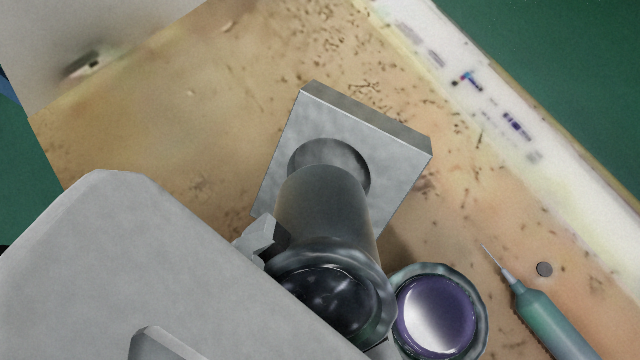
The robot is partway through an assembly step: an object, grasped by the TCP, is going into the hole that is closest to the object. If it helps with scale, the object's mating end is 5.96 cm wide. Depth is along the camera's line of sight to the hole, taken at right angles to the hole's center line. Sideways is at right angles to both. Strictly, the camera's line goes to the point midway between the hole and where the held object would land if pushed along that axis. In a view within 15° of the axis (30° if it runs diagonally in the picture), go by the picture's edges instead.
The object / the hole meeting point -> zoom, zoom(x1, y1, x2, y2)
zoom(170, 80, 430, 340)
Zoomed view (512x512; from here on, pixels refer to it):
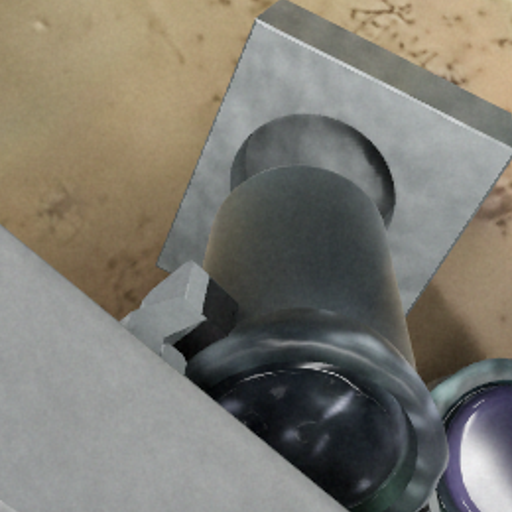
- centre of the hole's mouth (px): [310, 194]
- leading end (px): [298, 240]
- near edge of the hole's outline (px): [343, 122]
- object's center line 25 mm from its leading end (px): [298, 280]
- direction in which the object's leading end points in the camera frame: [0.01, -0.45, 0.90]
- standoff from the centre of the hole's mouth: 17.0 mm
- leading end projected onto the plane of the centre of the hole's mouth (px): [308, 218]
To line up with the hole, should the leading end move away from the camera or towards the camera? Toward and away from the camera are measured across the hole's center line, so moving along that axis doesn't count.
towards
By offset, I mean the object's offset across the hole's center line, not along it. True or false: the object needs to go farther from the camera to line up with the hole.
False
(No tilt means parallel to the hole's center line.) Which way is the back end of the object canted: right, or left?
It's canted right.
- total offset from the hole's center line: 9.7 mm
